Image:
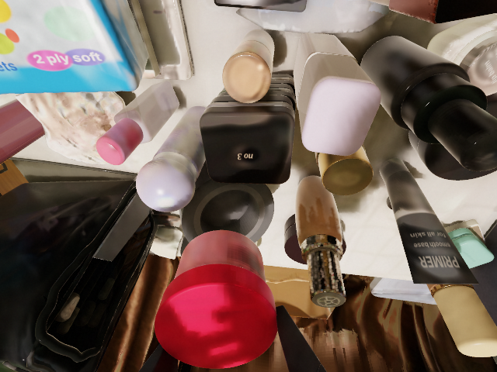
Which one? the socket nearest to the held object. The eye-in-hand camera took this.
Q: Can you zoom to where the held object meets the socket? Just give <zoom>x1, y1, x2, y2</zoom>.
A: <zoom>20, 92, 300, 372</zoom>
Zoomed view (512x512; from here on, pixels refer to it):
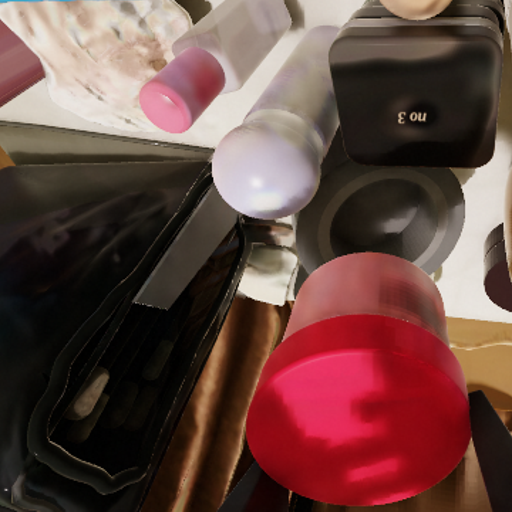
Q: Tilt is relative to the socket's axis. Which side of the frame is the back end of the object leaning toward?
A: Left
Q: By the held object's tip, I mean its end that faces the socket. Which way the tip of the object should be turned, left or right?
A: It should be turned to the left.
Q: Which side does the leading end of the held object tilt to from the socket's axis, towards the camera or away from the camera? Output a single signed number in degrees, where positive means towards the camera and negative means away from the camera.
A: -8.6
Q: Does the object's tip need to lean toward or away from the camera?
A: It needs to lean toward the camera.
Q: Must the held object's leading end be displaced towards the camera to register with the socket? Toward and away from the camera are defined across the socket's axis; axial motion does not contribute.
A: No
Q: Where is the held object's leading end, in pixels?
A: (370, 313)
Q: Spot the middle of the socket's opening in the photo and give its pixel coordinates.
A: (386, 229)
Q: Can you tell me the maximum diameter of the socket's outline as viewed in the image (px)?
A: 113 px
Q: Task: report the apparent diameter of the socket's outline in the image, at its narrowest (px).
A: 90 px
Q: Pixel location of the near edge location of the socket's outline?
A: (367, 184)
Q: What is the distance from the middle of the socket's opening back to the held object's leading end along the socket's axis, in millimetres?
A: 61 mm
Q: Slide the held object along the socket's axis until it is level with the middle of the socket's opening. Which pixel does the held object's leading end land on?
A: (336, 218)
